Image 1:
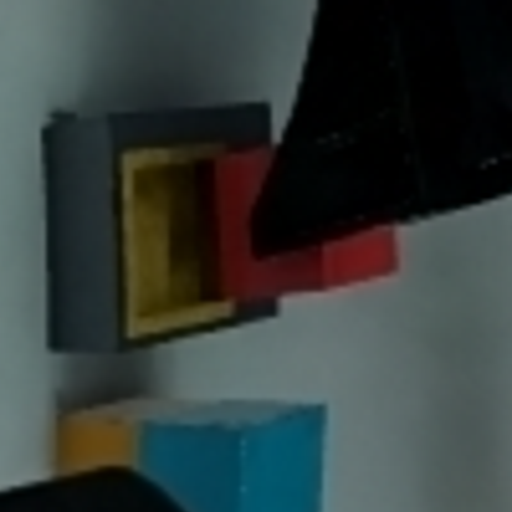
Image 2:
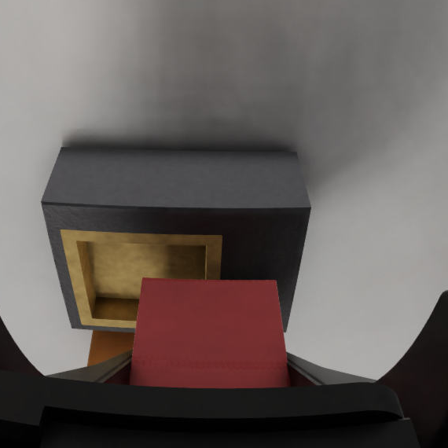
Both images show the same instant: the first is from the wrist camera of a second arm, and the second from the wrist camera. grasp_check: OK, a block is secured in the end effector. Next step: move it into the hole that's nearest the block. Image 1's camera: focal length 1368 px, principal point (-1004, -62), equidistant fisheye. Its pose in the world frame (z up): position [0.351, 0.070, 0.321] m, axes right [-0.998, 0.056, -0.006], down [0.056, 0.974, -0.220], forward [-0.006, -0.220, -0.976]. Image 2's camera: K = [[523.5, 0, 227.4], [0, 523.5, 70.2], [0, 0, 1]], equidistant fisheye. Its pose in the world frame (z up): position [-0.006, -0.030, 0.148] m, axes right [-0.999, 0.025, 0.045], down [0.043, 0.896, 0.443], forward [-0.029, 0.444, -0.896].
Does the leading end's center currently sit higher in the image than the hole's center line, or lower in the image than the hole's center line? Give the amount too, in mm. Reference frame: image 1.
2.0 mm higher
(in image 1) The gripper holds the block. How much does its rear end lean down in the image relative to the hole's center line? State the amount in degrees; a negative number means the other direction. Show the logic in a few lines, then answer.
Leading end at (258, 223)
10 mm back along its center line: (283, 219)
If it were straight, that would be at (283, 220)
The difference has a component of 1.6 px up in the image
At about 3.6 px/mm, that's 1.6 / 3.6 = 0.4 mm
Its rear end leans asin(0.4 / 10) = 2° that way, so its leading end points down in the image
Final answer: -2
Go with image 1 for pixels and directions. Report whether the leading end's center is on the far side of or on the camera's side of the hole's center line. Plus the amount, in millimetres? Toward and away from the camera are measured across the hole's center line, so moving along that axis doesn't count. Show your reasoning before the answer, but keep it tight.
Image 1: leading end at (258, 223), hole at (180, 236)
Image 2: leading end at (207, 320), hole at (144, 286)
Let g be the gap along the axis, d the offset away from image 1's camera, and s the offset downward in image 1
s ≈ -2.0 mm
In image 1 it looks 25.5 mm out along the axis: 0.75 g + 0.66 d = 25.5
In image 2 it looks 21.1 mm across the axis (right is positive): 1.0 d + 0.07 s = 21.1
Solving: g = 15.3 mm, d = 21.2 mm
Final answer: 21.2 mm to the far side
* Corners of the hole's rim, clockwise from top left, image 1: (132, 168), (218, 158), (223, 301), (136, 319)
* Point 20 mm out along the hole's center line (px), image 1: (228, 232)
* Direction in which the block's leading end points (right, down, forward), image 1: [0.02, 0.26, 0.96]
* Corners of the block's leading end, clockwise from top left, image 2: (142, 276), (276, 279), (264, 355), (149, 353)
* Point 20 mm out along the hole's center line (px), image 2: (140, 332)
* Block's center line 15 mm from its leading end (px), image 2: (208, 357)
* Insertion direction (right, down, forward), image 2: [-0.04, -0.44, 0.90]
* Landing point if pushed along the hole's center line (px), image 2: (207, 285)
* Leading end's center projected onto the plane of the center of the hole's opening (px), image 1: (222, 226)
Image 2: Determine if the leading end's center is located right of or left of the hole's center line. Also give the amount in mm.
21.3 mm right
